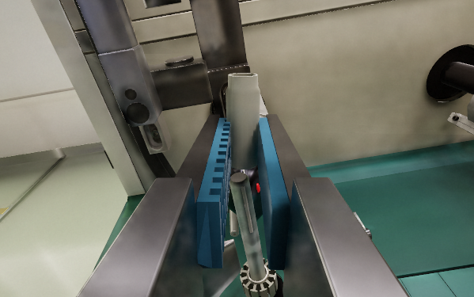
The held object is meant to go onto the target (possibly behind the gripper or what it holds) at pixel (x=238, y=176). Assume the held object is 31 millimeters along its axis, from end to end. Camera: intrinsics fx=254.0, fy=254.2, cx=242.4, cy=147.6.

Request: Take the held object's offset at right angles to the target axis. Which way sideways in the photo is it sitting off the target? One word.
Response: right
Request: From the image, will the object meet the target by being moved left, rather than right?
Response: Yes
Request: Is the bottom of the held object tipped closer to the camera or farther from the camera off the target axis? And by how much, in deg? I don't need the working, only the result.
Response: closer, 7°
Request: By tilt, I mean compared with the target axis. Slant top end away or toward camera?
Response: toward
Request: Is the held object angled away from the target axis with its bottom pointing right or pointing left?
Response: left
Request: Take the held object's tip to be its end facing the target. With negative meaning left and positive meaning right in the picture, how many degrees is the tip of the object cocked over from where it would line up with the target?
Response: -9°
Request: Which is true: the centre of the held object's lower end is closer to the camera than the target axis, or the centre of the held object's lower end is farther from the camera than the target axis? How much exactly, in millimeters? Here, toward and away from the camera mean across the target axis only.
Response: 0 mm
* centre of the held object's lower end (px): [243, 163]
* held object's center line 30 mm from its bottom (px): [242, 76]
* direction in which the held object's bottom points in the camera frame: [0.00, 0.92, 0.39]
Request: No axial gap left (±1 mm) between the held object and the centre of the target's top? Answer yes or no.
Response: no
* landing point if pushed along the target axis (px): [245, 175]
